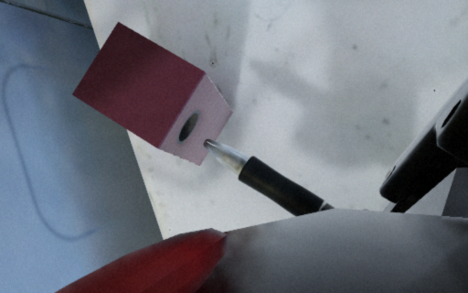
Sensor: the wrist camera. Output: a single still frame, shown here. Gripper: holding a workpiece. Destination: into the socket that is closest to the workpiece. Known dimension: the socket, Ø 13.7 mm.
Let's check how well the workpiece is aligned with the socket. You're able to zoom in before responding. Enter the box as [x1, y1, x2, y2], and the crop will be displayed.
[130, 70, 310, 250]
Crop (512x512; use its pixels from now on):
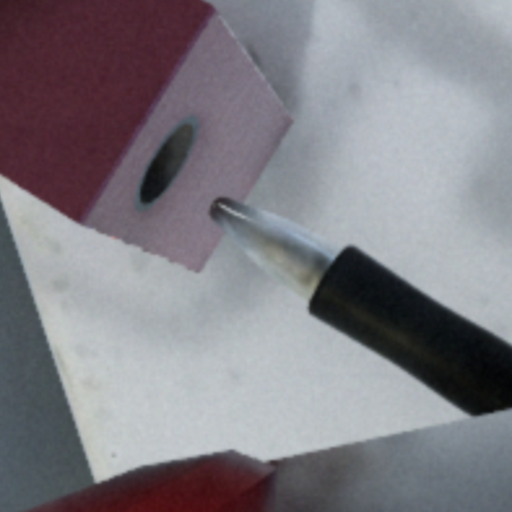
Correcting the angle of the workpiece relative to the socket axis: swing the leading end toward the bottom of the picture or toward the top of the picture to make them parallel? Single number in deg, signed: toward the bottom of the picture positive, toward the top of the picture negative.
0
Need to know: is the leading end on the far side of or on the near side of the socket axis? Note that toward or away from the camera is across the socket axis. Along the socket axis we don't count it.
near side
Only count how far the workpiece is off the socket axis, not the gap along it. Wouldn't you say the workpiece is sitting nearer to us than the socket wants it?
Yes
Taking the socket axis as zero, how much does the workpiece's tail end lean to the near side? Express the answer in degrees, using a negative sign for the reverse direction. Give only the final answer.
0
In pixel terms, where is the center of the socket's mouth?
[167, 164]
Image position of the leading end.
[213, 204]
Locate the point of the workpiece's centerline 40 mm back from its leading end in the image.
[460, 358]
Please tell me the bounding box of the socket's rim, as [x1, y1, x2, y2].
[139, 123, 193, 204]
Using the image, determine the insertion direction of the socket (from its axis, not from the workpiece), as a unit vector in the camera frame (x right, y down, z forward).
[-0.84, -0.51, 0.19]
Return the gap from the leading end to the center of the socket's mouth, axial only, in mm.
11.3 mm
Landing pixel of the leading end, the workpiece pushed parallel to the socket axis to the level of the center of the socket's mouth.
[147, 164]
